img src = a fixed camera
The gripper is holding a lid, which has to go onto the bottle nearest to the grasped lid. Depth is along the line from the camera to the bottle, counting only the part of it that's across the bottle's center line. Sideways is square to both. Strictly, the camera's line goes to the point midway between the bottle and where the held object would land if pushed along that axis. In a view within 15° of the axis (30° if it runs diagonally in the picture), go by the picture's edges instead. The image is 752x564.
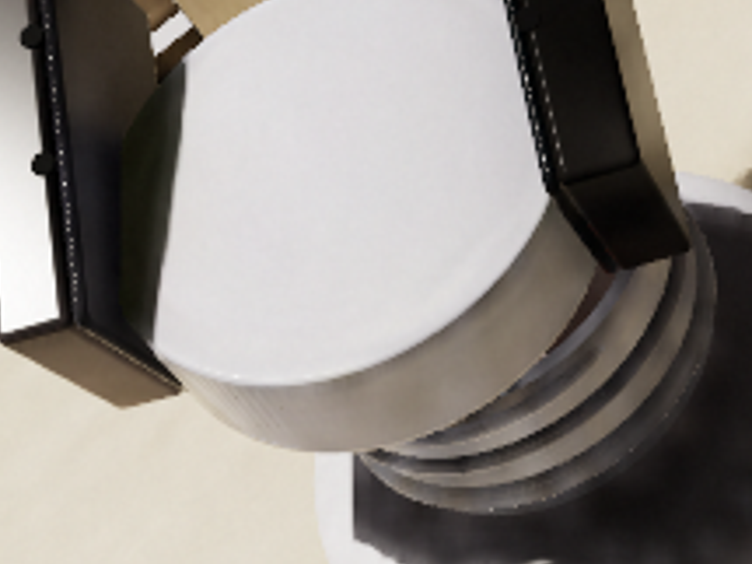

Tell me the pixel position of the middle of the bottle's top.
(464, 248)

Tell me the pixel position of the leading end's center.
(378, 238)

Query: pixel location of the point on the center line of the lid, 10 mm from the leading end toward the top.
(333, 172)

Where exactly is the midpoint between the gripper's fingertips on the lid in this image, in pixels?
(356, 311)

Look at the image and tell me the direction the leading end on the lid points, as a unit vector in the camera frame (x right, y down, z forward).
[0.28, 0.54, 0.80]

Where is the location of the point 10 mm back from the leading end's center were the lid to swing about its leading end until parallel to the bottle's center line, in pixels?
(322, 164)

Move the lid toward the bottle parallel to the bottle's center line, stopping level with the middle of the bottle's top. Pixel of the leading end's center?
(409, 278)

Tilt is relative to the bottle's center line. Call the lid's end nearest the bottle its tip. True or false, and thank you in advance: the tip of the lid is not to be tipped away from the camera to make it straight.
True

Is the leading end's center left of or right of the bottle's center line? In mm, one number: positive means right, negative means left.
-5.3

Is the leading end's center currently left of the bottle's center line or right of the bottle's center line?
left

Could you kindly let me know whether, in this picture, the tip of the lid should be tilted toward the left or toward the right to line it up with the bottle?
The tip should be tilted toward the right.

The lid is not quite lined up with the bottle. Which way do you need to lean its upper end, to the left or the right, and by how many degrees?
To the left, 2.2°
